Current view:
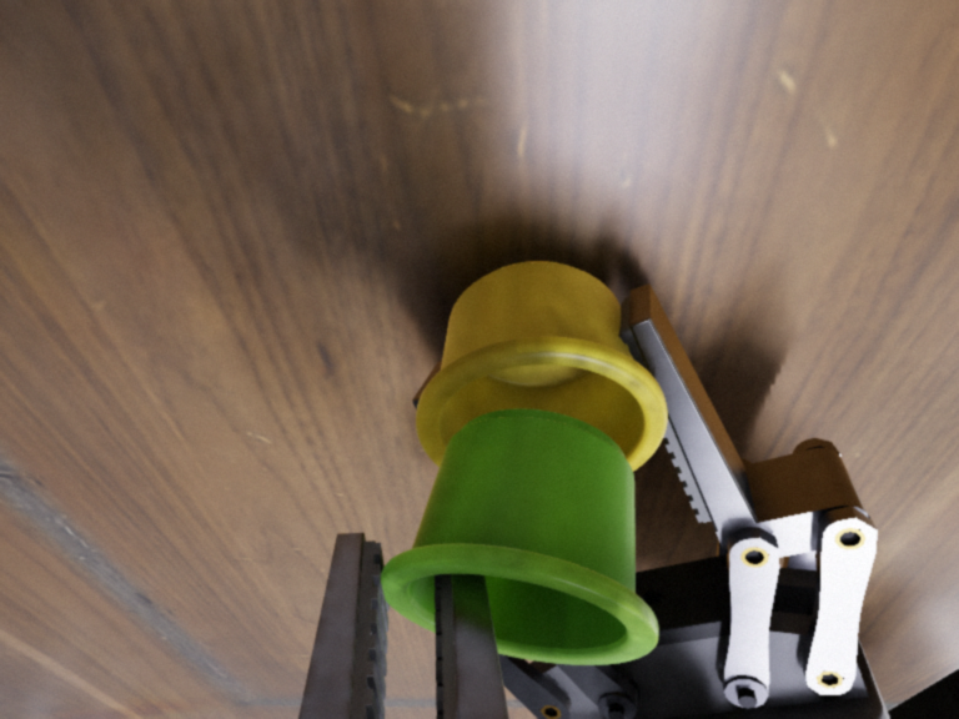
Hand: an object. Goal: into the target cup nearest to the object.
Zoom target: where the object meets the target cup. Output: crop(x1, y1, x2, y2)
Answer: crop(330, 310, 730, 710)
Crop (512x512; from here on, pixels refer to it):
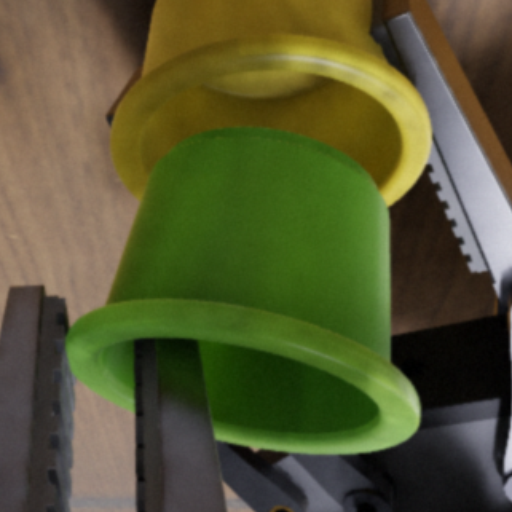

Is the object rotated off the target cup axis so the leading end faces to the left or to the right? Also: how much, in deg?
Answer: right, 11 deg

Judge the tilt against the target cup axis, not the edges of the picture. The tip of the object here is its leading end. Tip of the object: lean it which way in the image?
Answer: Left

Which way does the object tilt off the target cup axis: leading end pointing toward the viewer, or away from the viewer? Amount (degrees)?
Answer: toward, 3 deg

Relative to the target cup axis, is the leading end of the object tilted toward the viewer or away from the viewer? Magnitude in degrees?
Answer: toward, 3 deg

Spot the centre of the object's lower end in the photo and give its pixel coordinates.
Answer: (268, 189)

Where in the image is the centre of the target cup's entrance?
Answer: (268, 159)

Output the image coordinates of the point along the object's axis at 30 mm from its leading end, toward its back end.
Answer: (239, 368)

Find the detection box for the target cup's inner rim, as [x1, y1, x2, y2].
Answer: [139, 72, 402, 228]

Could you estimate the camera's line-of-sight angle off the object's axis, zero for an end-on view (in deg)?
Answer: 60 deg

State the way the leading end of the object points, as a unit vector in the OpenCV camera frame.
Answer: [0.20, -0.77, 0.61]

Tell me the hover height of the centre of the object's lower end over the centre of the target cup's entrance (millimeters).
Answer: 6.1 mm

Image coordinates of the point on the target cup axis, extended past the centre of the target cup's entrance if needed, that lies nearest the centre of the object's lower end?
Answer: (270, 189)

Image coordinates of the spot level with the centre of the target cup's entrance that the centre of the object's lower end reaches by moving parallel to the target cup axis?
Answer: (266, 159)

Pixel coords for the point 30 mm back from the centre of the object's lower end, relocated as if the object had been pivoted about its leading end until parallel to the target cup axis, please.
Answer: (280, 366)

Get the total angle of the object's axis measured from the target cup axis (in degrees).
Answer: 12 deg
